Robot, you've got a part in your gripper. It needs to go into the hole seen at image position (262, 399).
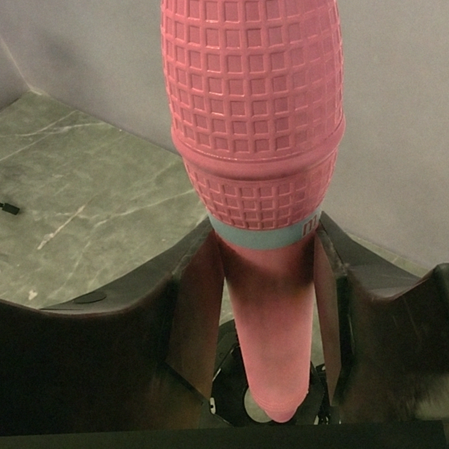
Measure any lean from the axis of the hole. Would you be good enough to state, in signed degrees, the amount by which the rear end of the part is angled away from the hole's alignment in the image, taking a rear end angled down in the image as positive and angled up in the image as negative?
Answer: -13°
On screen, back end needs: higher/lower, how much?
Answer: Lower, 13°
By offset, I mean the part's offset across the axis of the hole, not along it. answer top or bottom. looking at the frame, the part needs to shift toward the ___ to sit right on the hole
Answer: top
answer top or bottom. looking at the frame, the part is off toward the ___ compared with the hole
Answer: bottom
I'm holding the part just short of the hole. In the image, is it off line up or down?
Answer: down
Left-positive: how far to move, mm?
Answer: 13.7 mm
